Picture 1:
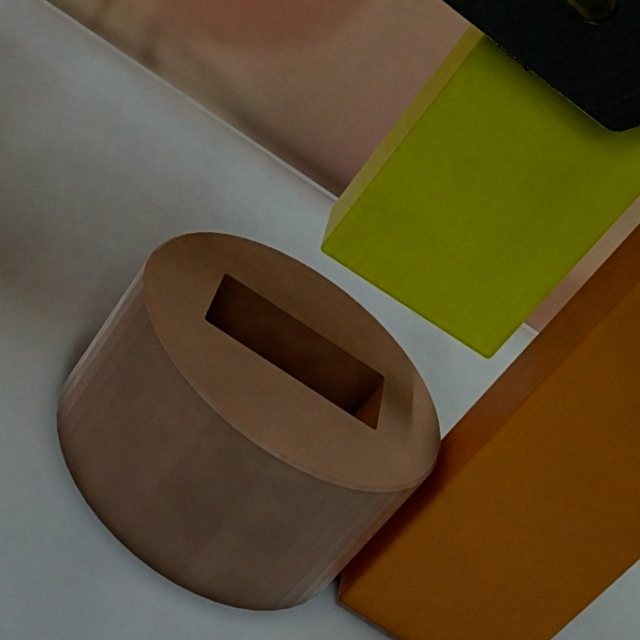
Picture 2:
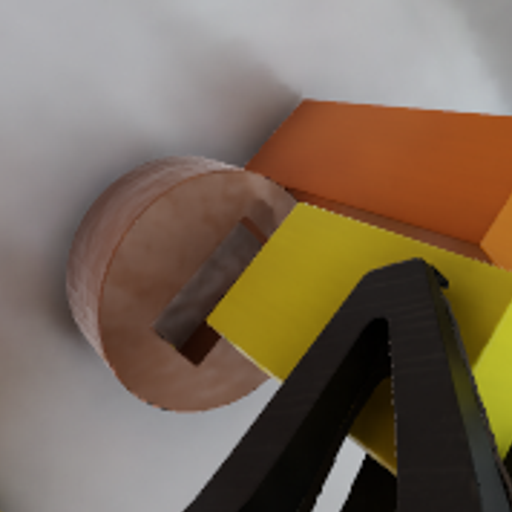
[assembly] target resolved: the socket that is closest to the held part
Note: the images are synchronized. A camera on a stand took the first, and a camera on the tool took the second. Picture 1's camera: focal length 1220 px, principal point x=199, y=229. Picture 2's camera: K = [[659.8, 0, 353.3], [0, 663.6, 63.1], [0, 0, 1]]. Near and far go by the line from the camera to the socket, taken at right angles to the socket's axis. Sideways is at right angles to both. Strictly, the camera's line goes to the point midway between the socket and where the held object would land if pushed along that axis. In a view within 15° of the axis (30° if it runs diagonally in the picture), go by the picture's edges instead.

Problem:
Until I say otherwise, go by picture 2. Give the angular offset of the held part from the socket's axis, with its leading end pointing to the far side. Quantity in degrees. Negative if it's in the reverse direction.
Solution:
-1
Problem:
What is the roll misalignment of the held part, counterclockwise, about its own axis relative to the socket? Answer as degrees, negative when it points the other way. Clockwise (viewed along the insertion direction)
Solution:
1
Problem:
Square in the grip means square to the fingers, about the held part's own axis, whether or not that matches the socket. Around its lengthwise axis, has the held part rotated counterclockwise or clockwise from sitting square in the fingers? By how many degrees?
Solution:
0°
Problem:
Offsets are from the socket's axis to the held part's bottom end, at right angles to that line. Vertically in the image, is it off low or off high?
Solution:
High
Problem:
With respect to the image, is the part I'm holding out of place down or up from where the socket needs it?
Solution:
up
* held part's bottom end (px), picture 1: x=406, y=283
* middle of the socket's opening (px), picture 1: x=298, y=349
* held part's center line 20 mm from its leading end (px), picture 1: x=491, y=181
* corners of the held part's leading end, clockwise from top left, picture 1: x=329, y=208, x=488, y=312, x=488, y=362, x=318, y=251
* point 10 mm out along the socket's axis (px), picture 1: x=335, y=302
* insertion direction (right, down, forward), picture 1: [-0.50, 0.73, 0.46]
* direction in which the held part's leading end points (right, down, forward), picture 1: [-0.50, 0.73, 0.47]
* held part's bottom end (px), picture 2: x=275, y=278
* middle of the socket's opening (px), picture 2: x=221, y=289
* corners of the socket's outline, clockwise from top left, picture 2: x=245, y=214, x=285, y=256, x=196, y=368, x=148, y=326
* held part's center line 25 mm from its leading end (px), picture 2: x=346, y=317
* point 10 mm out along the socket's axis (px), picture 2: x=241, y=302
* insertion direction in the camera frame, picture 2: [-0.58, 0.00, 0.81]
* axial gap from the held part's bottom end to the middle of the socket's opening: 18.0 mm
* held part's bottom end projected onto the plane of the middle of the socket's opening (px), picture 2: x=236, y=257
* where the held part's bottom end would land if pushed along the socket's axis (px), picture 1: x=338, y=367
